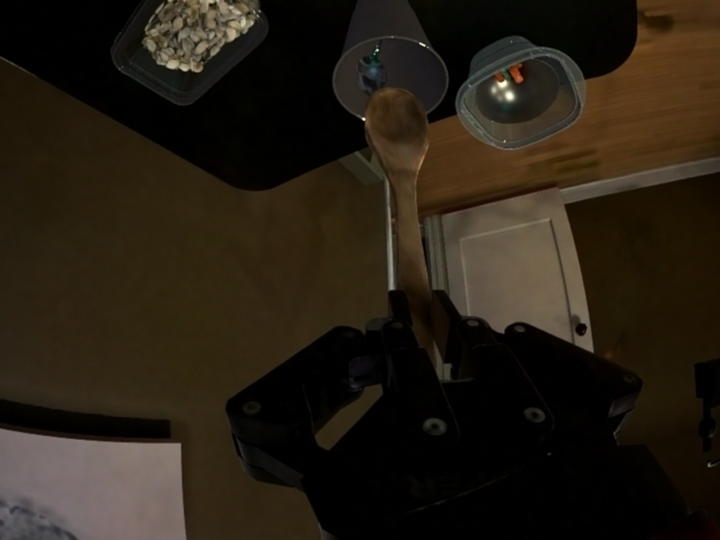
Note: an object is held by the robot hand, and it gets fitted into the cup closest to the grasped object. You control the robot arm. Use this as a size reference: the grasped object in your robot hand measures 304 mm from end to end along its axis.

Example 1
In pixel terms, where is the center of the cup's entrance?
(391,85)

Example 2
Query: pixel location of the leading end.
(392,90)

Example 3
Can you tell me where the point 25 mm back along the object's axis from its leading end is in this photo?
(395,109)

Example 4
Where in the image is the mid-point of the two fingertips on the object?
(415,308)

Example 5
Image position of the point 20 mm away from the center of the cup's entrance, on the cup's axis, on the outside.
(392,100)

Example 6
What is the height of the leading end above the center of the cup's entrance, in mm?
12.3

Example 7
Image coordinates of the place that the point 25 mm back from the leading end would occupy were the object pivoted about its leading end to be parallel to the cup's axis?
(394,110)

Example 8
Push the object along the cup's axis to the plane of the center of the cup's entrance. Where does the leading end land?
(391,81)

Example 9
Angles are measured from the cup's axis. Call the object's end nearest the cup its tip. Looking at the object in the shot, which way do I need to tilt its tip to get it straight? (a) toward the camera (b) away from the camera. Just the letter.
a

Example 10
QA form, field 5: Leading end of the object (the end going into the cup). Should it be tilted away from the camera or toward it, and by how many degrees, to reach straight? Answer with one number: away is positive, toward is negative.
-2°

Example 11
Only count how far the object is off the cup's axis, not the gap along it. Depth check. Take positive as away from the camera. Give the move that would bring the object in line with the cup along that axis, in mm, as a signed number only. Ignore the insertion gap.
+4.4
